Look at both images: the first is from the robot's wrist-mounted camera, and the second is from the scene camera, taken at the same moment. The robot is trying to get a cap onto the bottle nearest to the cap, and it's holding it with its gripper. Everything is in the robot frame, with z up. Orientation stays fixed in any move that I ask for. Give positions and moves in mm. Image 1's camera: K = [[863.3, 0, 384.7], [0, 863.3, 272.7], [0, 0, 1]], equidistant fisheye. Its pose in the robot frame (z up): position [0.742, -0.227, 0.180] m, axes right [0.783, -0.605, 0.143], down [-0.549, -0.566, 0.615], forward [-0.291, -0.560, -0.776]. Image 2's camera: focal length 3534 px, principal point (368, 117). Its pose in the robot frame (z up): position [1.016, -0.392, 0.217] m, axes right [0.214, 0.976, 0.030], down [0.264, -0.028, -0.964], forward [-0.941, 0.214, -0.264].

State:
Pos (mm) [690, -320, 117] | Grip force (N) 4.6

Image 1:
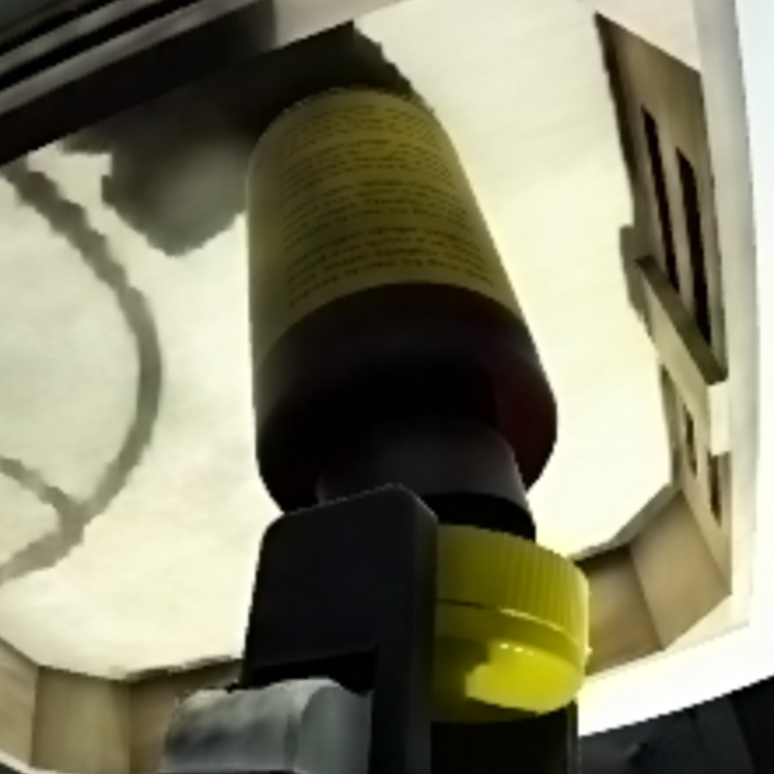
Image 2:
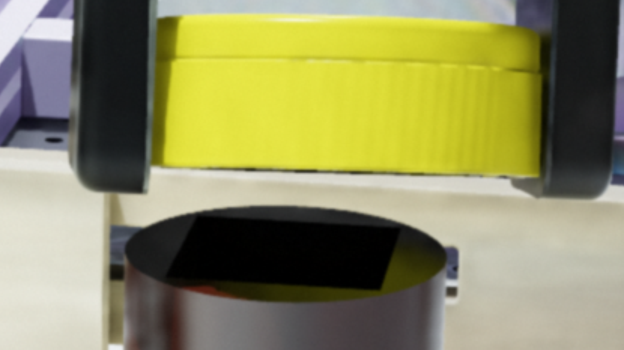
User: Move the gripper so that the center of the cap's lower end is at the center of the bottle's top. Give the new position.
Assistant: [687, -324, 108]
